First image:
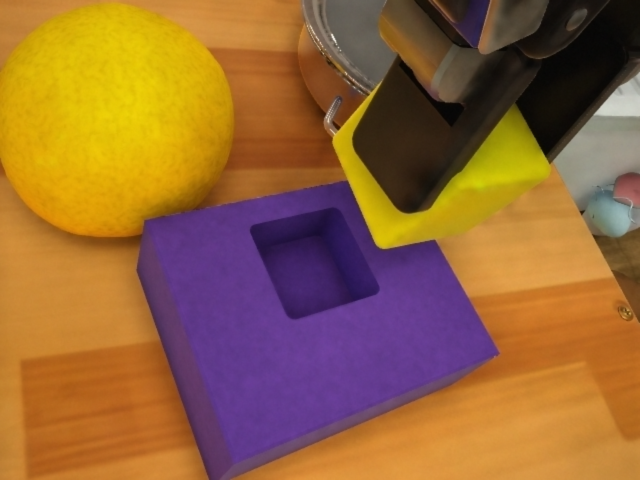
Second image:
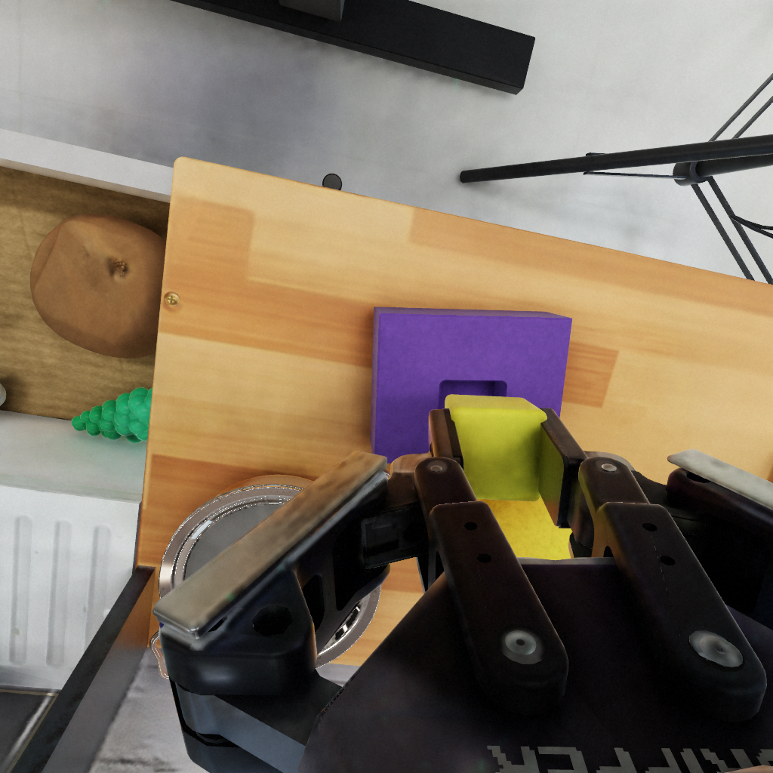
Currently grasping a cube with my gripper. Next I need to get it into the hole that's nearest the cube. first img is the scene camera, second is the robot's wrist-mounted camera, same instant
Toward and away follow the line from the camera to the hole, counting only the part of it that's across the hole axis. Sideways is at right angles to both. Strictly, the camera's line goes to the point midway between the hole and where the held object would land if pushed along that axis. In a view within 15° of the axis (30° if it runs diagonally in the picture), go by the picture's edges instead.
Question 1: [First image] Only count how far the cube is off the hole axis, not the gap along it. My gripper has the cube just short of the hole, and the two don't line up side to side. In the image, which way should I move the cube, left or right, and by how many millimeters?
Left, 7 mm
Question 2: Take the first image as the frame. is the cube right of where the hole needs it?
yes
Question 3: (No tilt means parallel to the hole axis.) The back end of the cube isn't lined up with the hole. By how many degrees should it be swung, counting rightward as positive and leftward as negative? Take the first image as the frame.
-10°
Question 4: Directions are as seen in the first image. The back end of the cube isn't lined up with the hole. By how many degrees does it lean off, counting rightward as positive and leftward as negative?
+10°
